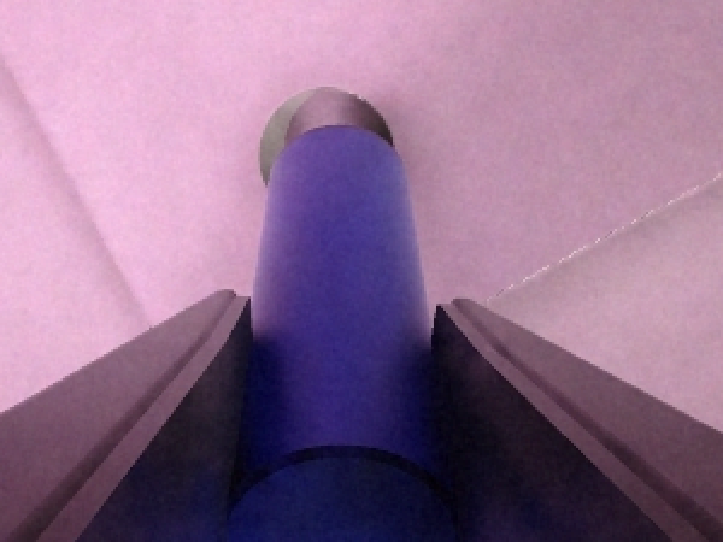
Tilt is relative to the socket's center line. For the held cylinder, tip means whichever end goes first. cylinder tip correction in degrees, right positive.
10

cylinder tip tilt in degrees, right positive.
-10

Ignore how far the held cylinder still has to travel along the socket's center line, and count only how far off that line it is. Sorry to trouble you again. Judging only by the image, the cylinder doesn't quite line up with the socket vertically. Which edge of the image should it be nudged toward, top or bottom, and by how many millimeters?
Top, 2 mm

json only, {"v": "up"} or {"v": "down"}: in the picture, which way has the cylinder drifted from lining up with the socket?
{"v": "down"}

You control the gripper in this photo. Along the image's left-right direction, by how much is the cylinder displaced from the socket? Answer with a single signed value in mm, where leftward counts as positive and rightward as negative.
-3 mm

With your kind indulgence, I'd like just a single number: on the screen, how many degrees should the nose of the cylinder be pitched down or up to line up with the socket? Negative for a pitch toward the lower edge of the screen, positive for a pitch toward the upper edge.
-20°

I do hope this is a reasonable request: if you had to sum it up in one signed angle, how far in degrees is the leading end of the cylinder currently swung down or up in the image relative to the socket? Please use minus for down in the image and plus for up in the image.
+20°

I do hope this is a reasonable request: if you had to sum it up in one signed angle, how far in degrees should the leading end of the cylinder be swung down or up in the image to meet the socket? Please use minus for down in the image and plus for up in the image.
-20°
